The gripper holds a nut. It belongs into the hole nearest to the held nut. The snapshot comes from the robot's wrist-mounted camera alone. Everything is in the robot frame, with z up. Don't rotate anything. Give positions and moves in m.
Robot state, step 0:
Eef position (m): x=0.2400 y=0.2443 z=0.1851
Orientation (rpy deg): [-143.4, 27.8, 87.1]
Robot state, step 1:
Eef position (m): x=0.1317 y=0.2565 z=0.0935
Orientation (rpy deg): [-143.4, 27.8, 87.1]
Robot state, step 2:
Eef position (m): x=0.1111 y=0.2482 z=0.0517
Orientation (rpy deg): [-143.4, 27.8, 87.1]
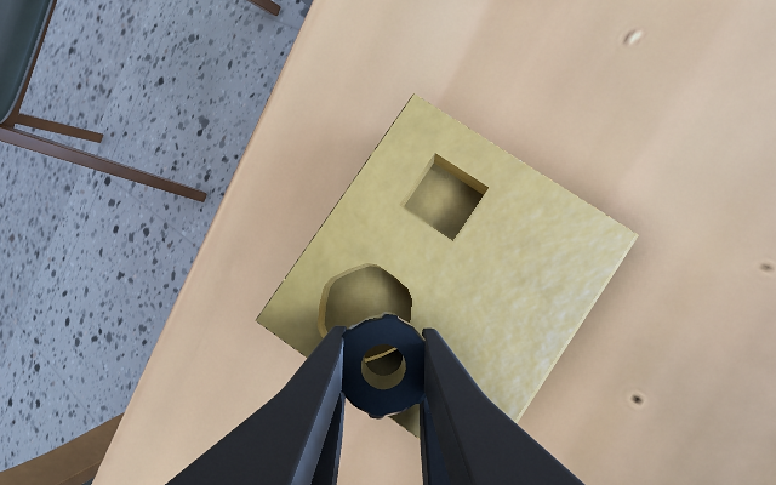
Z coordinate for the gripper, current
0.0517 m
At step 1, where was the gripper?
x=0.1317 y=0.2565 z=0.0935
